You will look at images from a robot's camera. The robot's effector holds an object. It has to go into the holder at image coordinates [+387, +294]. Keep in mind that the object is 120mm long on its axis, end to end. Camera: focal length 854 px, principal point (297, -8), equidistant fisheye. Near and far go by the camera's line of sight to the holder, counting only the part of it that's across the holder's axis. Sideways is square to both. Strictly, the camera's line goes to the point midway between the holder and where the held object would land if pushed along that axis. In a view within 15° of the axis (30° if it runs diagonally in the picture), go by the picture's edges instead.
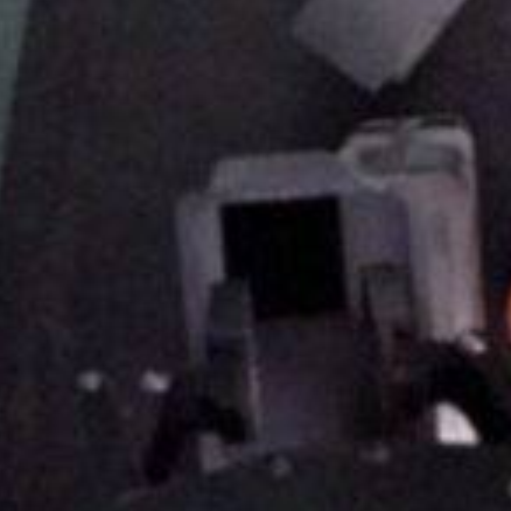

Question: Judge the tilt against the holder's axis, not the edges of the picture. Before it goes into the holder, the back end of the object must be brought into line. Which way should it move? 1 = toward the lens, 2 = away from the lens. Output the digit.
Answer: 2
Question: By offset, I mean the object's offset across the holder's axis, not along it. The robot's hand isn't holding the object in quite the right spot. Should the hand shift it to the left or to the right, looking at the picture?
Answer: It should shift it to the right.
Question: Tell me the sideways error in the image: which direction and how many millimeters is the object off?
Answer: Left, 42 mm
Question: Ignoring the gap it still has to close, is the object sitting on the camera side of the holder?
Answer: Yes
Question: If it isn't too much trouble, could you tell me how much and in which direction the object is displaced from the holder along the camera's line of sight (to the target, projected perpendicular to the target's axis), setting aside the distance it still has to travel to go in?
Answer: 5 mm toward the camera
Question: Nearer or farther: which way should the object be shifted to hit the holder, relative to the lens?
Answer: Farther
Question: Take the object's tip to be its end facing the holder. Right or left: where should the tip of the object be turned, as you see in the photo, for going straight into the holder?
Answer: right
